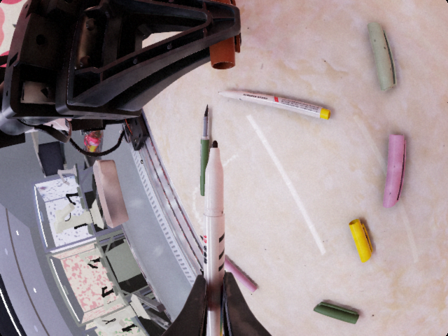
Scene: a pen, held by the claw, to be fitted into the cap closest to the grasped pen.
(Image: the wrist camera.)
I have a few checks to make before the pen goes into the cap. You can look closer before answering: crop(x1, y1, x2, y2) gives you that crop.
crop(110, 20, 340, 250)
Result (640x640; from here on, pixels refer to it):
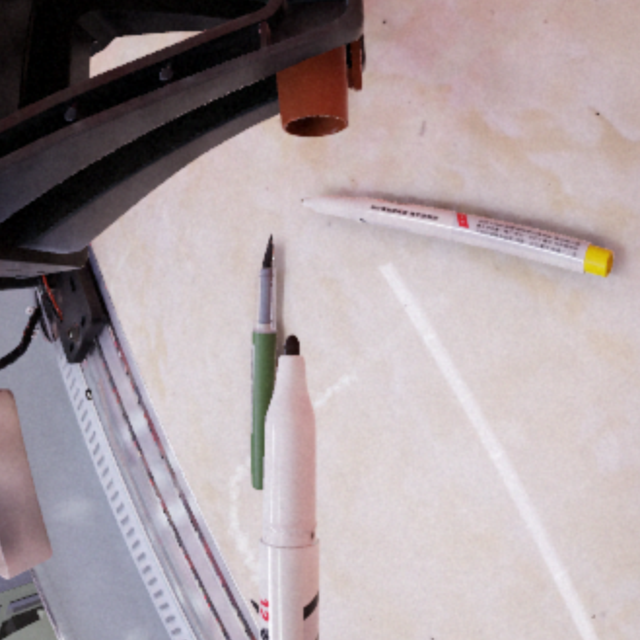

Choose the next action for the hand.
Tilt the pen's tail end 5° to the right and 8° further from the camera, pivoting on its leading end. Move the pen 6 mm to the right and 2 mm nearer to the camera. Then guide it straight in.
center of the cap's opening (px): (315,126)
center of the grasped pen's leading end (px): (292,334)
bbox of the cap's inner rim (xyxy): [286, 116, 345, 136]
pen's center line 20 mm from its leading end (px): (290,461)
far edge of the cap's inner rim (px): (315,136)
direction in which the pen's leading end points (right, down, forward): [0.02, -1.00, -0.03]
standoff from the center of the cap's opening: 33 mm
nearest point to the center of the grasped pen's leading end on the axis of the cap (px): (329,332)
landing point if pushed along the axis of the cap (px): (279,132)
